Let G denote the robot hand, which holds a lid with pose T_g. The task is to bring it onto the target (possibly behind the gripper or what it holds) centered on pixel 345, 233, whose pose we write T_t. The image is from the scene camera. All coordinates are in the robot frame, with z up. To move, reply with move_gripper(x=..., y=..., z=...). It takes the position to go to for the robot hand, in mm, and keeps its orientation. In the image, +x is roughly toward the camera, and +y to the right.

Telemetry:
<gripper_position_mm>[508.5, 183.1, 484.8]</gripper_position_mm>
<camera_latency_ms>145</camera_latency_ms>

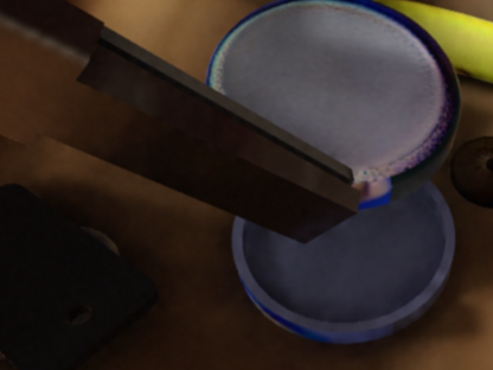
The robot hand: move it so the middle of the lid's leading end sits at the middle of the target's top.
move_gripper(x=523.9, y=183.6, z=465.2)

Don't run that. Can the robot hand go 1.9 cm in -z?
move_gripper(x=508.5, y=183.1, z=465.8)
